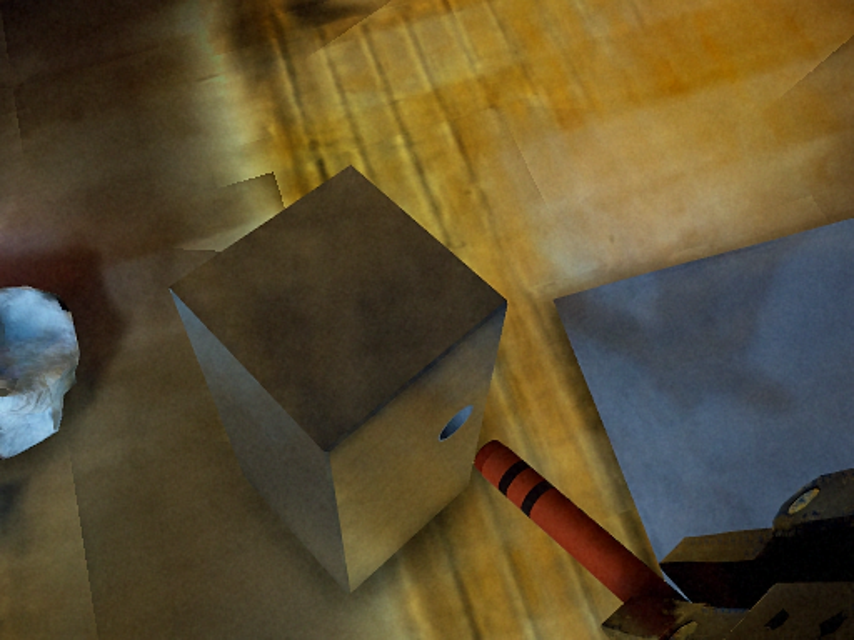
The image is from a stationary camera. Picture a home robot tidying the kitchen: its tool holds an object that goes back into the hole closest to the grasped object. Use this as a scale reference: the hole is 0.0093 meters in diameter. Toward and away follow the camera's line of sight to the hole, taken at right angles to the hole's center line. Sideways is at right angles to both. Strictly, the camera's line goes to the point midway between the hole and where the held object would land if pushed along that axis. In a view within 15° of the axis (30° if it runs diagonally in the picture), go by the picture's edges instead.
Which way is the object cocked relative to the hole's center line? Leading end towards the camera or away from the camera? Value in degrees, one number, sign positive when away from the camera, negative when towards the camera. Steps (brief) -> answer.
If it were straight, the object would be seen about 78° from end-on
It's seen about 64° from end-on
Its back end leans 78 - 64 = 14° towards the camera, so its leading end points away from the camera
=> 14
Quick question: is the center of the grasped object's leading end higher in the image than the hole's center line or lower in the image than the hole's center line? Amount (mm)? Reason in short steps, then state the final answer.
Leading end at (485, 453), hole at (455, 423)
Gap along the axis ≈ 9.1 mm
Pushed straight in, it lands at (455, 423)
Its miss has a component of 0.6 px down in the image
Scale that way ≈ 4.73 px/mm
Offset = 0.6 / 4.73 = 0.1 mm
=> 0.1 mm lower
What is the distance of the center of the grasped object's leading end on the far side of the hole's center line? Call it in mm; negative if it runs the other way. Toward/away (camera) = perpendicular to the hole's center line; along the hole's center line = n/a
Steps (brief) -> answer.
Leading end at (485, 453), hole at (455, 423)
Gap along the axis ≈ 9.1 mm
Pushed straight in, it lands at (455, 423)
Its miss has a component of 0.3 px towards the camera
Scale that way ≈ 1.2 px/mm
Offset = 0.3 / 1.2 = 0.2 mm
=> -0.2
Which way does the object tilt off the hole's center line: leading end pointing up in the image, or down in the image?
Down
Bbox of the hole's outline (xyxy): [440, 406, 471, 439]
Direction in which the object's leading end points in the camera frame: [-0.64, -0.51, 0.57]
